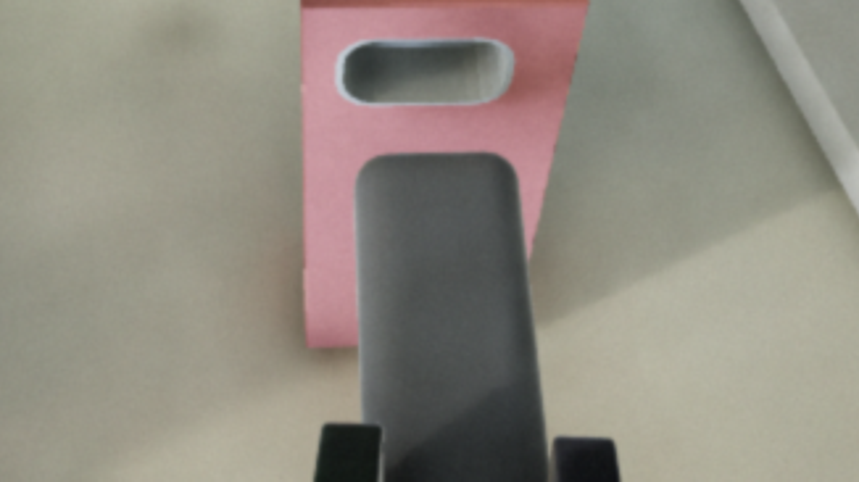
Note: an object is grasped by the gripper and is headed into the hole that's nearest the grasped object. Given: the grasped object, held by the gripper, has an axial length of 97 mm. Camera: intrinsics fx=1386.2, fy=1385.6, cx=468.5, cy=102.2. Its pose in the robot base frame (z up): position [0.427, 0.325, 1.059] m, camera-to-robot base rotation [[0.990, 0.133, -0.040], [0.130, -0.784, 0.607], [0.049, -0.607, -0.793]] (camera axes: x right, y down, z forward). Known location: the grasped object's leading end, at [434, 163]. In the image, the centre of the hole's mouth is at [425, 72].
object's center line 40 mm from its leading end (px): [453, 425]
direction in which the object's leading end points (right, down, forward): [-0.08, -0.84, 0.54]
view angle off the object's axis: 60 degrees
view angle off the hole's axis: 52 degrees
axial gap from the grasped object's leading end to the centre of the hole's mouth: 15 mm
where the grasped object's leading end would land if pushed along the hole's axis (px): [427, 85]
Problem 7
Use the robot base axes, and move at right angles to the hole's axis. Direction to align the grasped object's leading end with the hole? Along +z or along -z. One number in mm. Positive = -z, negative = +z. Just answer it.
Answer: -3
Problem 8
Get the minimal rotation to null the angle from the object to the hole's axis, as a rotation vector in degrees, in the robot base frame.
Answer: [-4, -1, 0]
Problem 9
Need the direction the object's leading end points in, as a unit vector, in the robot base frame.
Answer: [-0.21, 0.98, 0.07]
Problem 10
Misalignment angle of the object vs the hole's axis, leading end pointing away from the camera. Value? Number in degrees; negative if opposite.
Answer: -4
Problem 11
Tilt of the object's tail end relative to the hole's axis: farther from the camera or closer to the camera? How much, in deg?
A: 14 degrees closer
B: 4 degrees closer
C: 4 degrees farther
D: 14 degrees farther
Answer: C
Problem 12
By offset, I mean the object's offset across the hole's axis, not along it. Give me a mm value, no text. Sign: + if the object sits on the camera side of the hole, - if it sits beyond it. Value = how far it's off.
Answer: -3
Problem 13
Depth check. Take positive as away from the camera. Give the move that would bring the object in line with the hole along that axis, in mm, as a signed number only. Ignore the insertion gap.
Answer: -3
